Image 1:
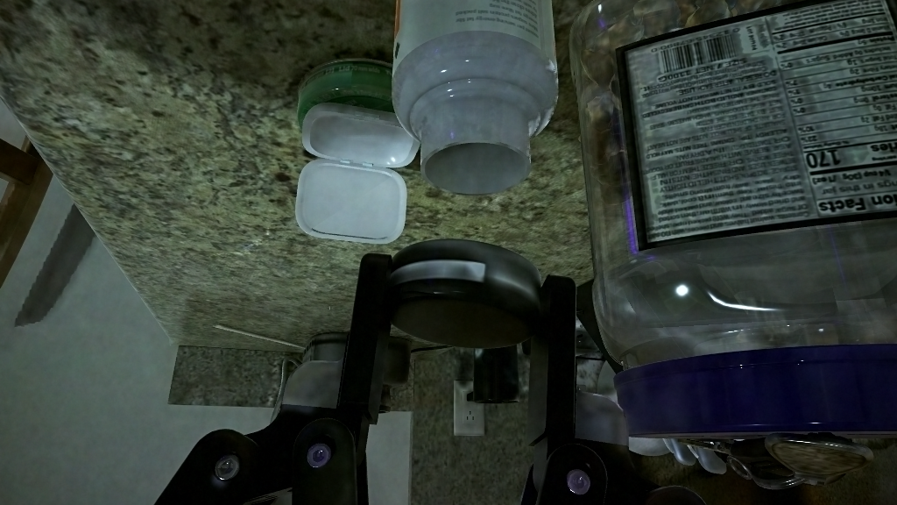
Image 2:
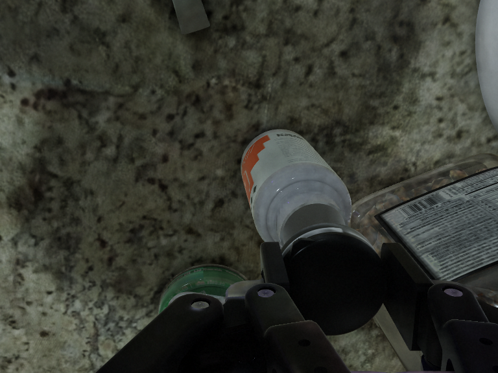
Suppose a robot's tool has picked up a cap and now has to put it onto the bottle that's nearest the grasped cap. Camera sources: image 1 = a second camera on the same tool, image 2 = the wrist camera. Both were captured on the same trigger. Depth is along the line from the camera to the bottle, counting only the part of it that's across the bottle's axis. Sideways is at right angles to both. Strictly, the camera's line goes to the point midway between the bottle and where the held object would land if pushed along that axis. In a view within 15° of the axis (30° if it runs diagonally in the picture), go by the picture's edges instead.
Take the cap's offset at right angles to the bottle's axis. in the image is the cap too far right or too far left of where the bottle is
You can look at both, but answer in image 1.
too far left
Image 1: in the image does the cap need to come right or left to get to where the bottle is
right
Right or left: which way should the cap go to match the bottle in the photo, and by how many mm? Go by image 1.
Right, 3.1 mm
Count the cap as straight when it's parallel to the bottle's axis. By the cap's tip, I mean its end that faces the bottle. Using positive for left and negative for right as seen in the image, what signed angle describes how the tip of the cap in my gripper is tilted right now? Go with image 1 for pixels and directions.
-6°
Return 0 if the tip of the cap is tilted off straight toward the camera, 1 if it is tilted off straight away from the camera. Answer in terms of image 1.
1
